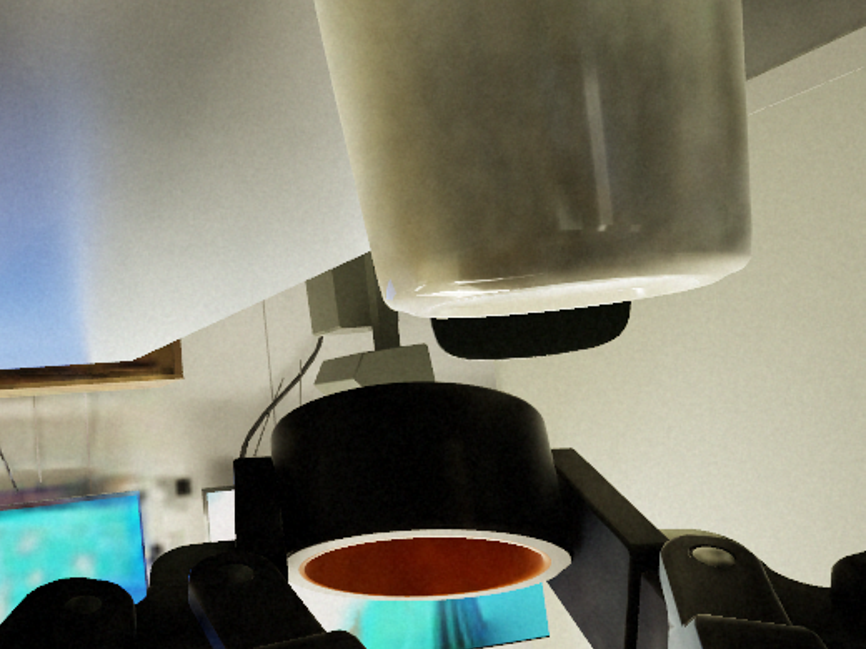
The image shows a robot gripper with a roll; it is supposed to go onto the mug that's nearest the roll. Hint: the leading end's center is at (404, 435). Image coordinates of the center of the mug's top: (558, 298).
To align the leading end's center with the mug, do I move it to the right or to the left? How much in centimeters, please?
right, 2.86 cm

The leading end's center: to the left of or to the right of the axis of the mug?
left

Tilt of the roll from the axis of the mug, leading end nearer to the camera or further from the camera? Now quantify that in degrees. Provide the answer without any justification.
further, 23 deg

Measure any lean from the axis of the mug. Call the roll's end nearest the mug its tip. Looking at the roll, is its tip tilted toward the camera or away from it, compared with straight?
away

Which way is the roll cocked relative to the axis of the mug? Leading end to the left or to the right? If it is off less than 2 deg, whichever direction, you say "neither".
neither
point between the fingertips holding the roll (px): (401, 501)
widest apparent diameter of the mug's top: 334 px
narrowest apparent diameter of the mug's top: 28 px
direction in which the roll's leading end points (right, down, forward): [0.01, -0.84, 0.54]
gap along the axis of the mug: 2.10 cm
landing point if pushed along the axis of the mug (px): (390, 315)
